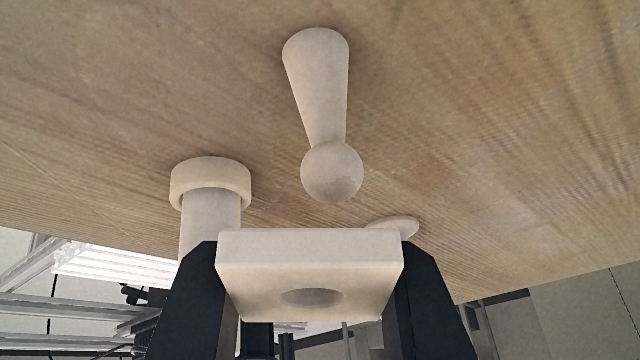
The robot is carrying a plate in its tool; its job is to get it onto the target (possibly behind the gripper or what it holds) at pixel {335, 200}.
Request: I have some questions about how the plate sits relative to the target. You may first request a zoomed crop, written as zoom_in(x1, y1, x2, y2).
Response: zoom_in(170, 80, 450, 360)
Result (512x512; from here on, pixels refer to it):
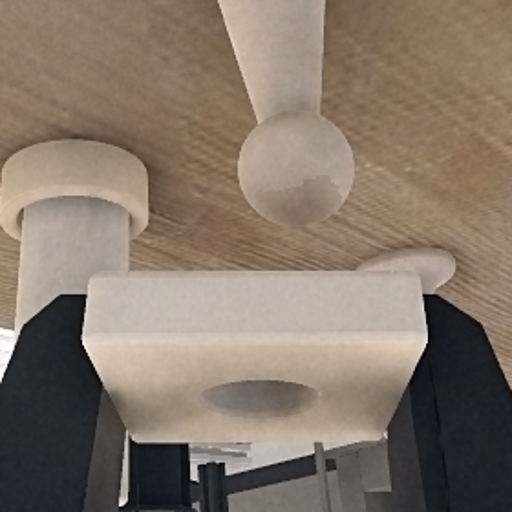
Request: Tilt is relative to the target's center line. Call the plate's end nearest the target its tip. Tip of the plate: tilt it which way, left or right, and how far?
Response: 5° to the left
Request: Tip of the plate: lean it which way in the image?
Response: Left
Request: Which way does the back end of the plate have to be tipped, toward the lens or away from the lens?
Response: Away from the lens
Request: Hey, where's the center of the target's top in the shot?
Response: (302, 219)
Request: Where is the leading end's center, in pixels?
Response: (257, 335)
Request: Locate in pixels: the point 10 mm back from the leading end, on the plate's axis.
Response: (257, 399)
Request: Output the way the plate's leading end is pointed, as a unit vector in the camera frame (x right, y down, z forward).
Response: [-0.02, -0.83, 0.55]
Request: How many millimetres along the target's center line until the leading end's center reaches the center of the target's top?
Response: 18.8 mm
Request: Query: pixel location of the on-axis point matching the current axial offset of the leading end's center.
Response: (317, 328)
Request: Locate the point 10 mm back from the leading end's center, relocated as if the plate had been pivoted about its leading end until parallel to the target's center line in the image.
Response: (263, 400)
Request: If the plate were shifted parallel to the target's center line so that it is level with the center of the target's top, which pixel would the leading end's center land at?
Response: (246, 225)
